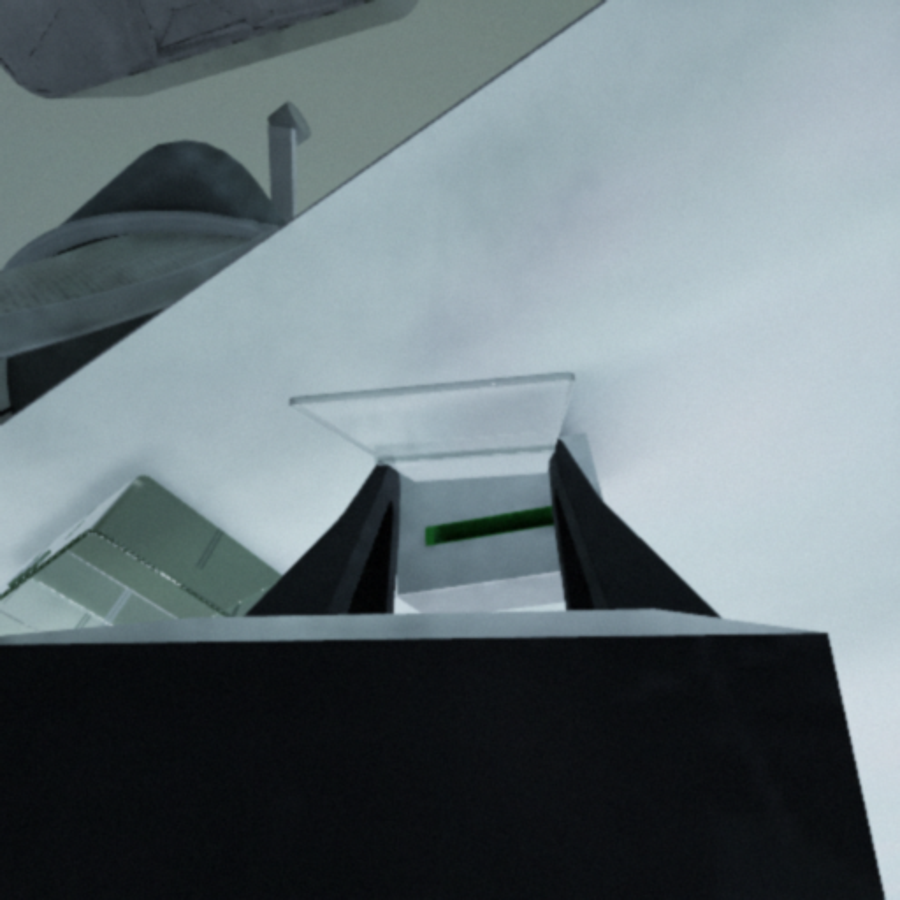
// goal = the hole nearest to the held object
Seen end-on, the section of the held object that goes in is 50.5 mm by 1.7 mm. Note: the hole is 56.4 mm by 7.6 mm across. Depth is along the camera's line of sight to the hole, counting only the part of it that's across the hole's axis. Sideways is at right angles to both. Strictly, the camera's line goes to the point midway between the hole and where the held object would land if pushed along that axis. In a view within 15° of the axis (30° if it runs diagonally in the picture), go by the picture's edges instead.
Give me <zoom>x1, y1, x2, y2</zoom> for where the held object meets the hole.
<zoom>220, 140, 710, 630</zoom>
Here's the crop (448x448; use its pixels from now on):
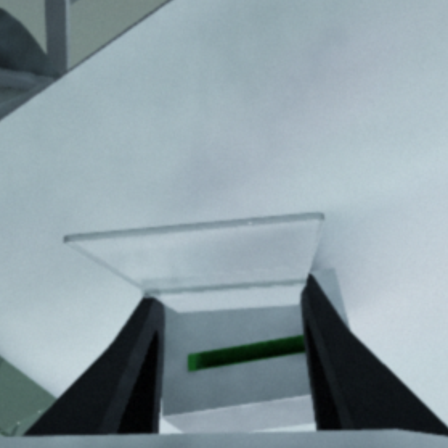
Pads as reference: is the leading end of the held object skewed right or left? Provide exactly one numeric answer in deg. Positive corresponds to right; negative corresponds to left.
2
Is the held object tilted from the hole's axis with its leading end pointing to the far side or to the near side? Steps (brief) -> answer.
If it were straight, the held object would be seen about 29° from end-on
It's seen about 9° from end-on
Its rear end leans 29 - 9 = 20° to the near side, so its leading end points to the far side
Final answer: Far side
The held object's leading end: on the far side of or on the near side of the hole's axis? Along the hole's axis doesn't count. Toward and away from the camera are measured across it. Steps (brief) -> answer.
Leading end at [237, 307], hole at [255, 351]
Gap along the axis ≈ 25.0 mm
Pushed straight in, it lands at [248, 330]
Its miss has a component of 21.9 px to the far side
Scale that way ≈ 2.01 px/mm
Offset = 21.9 / 2.01 = 10.9 mm
Final answer: Far side
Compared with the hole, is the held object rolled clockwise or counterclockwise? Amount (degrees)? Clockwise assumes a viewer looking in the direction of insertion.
Clockwise, 5°
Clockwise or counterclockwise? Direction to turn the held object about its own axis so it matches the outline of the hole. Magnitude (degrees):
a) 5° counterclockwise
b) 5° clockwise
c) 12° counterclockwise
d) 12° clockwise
a
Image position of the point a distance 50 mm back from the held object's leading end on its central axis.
[223, 284]
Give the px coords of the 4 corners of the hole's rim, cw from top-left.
[195, 354], [316, 333], [320, 349], [196, 369]
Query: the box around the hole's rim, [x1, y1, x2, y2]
[195, 333, 320, 369]
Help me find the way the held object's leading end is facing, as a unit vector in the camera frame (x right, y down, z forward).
[0.15, 0.19, 0.97]
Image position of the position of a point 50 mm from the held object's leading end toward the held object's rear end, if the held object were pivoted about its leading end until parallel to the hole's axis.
[205, 239]
